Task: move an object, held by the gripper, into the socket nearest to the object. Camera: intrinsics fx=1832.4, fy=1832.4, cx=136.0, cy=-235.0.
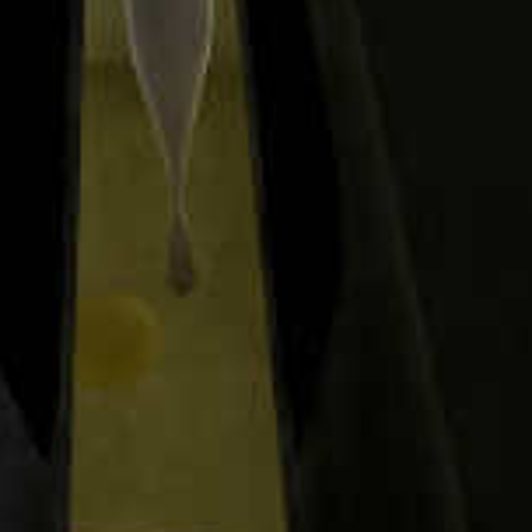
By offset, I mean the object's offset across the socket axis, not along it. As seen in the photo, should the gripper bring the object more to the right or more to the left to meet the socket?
It should bring it more to the left.
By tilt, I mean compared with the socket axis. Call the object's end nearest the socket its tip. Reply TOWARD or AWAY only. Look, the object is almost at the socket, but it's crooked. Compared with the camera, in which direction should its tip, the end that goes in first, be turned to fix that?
AWAY
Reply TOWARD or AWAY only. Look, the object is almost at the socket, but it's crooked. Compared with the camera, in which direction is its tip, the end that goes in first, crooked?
TOWARD
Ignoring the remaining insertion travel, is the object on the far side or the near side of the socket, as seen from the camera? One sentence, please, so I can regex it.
It is on the far side.
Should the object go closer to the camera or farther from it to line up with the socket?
Closer
